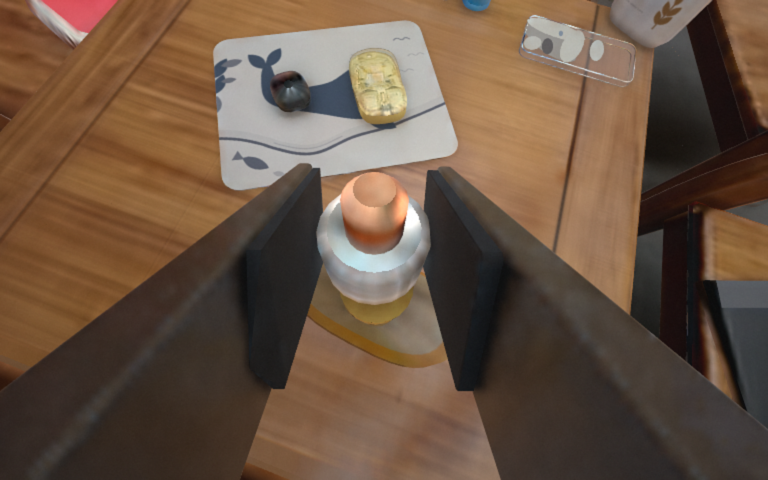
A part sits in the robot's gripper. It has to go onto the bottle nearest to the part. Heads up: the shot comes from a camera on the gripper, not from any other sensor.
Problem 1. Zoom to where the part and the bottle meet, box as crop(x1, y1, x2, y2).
crop(250, 140, 480, 370)
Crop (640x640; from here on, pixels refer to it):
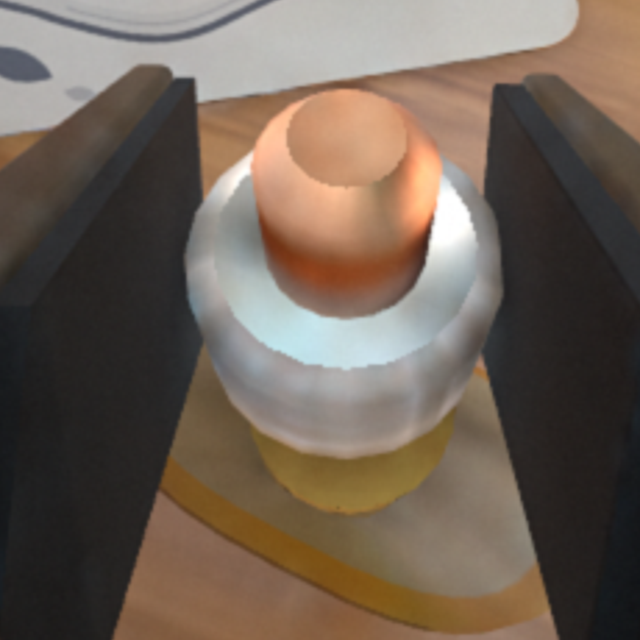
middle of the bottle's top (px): [352, 401]
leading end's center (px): [345, 325]
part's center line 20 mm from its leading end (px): [346, 239]
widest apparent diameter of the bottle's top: 210 px
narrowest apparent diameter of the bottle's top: 205 px
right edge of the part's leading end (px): [480, 326]
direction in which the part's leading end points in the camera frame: [-0.03, 0.45, 0.89]
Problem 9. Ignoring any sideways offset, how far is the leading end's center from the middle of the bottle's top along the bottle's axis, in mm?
Can't tell exactly from nearly end-on: probably 0 to 10 mm. A side view would settle it.
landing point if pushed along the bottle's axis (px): [344, 339]
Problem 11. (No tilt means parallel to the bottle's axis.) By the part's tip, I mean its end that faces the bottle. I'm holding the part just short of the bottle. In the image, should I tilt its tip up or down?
Up
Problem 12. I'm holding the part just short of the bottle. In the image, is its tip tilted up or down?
Down
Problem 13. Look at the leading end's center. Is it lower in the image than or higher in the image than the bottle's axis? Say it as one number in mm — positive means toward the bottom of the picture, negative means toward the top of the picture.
-8
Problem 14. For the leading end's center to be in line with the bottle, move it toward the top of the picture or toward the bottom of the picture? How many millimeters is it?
8 mm down
